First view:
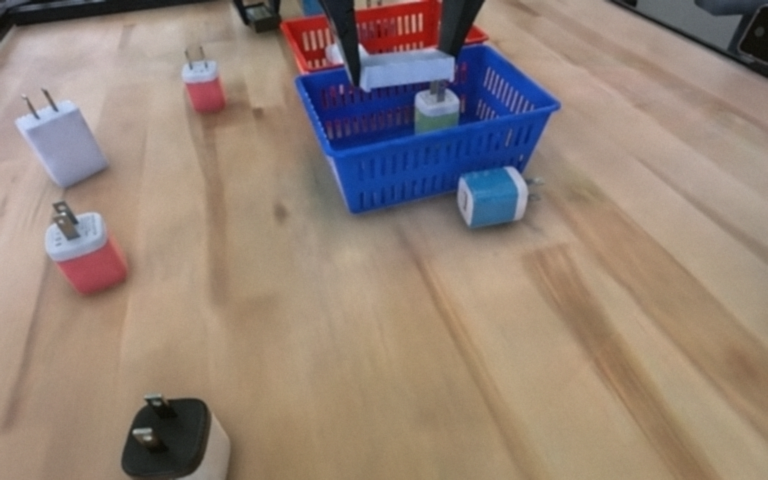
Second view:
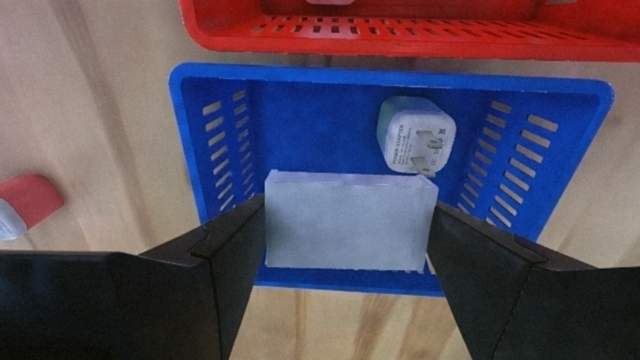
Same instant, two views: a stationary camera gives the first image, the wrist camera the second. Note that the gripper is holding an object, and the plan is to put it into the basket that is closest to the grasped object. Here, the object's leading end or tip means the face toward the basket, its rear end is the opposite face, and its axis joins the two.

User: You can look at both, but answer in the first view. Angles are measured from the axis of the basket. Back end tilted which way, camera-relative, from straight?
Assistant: Away from the camera.
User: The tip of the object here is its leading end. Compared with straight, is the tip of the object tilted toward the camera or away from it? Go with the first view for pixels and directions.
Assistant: The tip is tilted 12° toward the camera.
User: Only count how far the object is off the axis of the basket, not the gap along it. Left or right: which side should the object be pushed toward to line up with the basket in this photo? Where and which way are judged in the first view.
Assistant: right
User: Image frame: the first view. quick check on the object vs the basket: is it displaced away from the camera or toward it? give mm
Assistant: toward the camera, 1.4 mm
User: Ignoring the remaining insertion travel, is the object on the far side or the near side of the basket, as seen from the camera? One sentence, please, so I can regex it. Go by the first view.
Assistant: It is on the near side.
